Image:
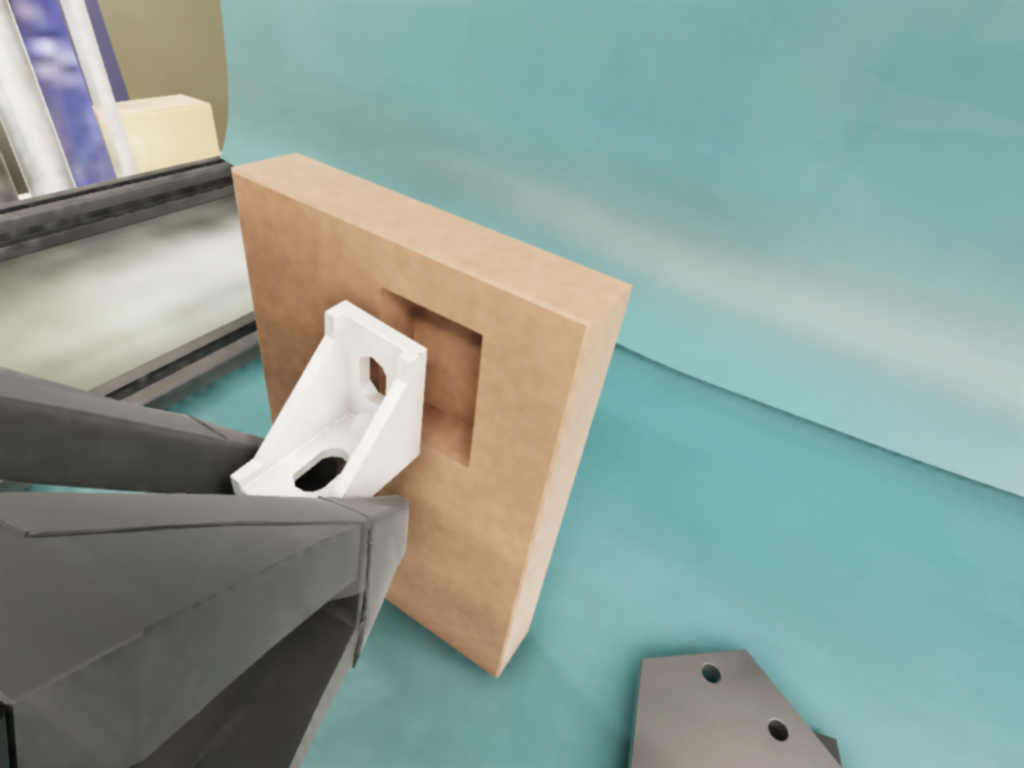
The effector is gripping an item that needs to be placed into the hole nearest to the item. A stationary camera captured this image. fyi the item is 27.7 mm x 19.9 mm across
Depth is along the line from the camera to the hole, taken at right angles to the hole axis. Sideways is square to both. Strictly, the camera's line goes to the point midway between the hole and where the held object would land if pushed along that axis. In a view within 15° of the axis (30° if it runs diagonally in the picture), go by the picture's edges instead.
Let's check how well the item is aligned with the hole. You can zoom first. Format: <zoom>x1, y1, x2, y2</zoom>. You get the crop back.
<zoom>210, 230, 570, 590</zoom>
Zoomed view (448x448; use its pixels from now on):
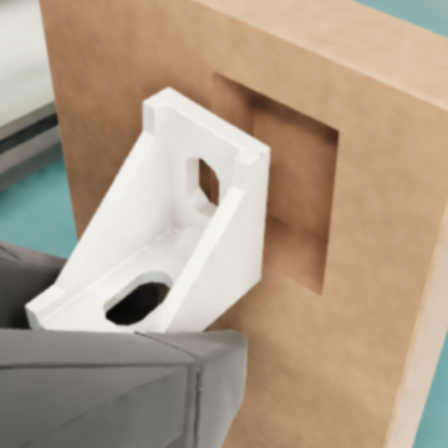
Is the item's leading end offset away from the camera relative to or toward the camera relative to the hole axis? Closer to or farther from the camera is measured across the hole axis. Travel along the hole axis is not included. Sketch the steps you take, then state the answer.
Leading end at (215, 187), hole at (268, 188)
Gap along the axis ≈ 3.1 mm
Pushed straight in, it lands at (229, 178)
Its miss has a component of 25.6 px away from the camera
Scale that way ≈ 4.11 px/mm
Offset = 25.6 / 4.11 = 6.2 mm
Answer: Away
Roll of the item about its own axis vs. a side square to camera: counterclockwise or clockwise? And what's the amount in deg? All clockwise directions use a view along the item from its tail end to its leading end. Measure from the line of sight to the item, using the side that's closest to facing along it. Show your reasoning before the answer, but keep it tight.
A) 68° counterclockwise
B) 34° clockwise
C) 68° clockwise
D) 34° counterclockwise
Across its leading end, its midline runs from (166, 157) to (267, 220)
Square to the camera, that would run from (174, 134) to (255, 239)
So it's rolled about 34° counterclockwise
Answer: D
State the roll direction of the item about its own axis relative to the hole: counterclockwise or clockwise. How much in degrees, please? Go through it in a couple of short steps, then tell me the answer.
Across its leading end, its midline runs from (166, 157) to (267, 220)
Matched to the hole, that would run from (166, 161) to (267, 216)
So it's rolled about 5° clockwise
Answer: Clockwise, 5°
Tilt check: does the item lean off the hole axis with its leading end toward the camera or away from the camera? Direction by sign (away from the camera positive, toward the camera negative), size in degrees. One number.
-3
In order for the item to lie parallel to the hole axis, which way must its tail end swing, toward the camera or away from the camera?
Toward
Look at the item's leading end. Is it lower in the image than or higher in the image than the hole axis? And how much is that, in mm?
Higher, 4.6 mm
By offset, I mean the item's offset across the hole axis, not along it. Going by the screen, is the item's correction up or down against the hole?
The correction is down on the screen.
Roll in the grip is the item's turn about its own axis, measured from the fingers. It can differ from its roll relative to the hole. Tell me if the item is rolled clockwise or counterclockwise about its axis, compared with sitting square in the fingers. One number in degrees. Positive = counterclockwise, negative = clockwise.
-13
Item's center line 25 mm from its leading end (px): (80, 288)
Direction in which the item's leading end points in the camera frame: [0.53, -0.51, 0.68]
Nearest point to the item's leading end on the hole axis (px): (254, 198)
